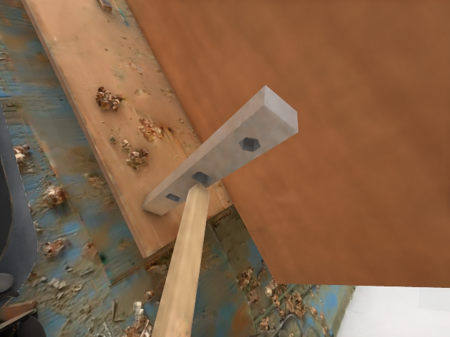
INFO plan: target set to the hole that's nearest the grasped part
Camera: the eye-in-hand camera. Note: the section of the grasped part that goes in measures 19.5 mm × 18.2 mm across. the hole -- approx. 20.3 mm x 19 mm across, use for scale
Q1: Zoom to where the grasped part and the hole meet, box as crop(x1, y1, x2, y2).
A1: crop(150, 150, 250, 250)
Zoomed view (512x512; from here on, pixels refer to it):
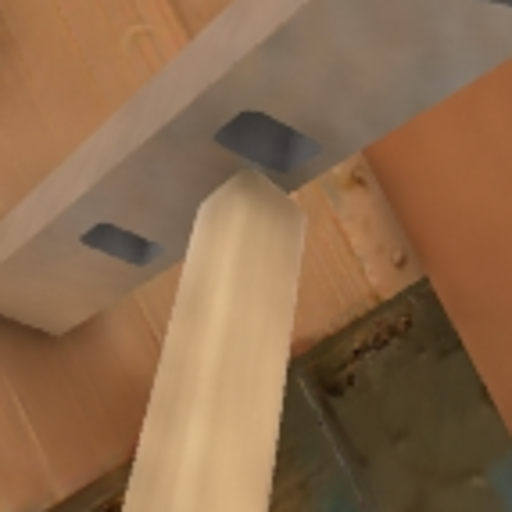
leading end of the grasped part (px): (254, 205)
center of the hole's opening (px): (267, 142)
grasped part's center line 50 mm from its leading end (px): (221, 378)
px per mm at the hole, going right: 4.6
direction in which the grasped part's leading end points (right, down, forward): [0.01, -0.53, 0.85]
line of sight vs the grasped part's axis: 38.9°
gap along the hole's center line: 1.00 cm
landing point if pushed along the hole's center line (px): (263, 166)
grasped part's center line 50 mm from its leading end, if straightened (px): (196, 431)
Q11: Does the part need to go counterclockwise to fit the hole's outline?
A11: Yes
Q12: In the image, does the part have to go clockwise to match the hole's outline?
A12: No.
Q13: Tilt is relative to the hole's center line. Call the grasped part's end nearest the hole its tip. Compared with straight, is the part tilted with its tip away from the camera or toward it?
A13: It's tilted with its tip away from the camera.
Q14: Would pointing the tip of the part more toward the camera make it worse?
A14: No
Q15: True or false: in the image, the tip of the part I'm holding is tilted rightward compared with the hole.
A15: False
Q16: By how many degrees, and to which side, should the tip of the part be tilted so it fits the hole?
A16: 2.2° to the right
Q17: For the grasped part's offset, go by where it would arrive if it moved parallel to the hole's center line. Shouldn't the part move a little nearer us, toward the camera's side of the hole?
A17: Yes
